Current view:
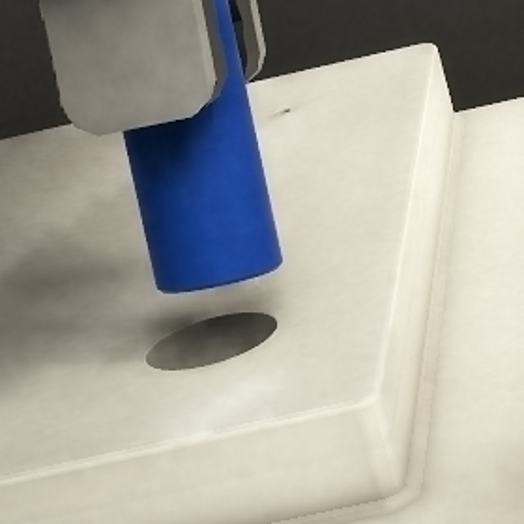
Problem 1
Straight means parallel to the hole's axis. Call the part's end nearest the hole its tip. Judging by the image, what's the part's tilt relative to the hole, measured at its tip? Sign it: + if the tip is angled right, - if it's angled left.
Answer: -4°

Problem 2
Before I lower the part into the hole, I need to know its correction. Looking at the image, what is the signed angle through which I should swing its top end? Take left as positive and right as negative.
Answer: 4°

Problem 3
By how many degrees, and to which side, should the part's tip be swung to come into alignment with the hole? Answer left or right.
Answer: 4 degrees, right

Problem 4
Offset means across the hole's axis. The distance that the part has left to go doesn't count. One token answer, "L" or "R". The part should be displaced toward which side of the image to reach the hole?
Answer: L

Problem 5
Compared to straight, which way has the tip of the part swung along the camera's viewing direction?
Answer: Toward the camera

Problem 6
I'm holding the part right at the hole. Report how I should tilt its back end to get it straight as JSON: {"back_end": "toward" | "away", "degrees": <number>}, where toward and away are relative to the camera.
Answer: {"back_end": "toward", "degrees": 11}

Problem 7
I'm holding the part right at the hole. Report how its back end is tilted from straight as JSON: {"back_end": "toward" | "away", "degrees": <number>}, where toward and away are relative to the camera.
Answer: {"back_end": "away", "degrees": 11}
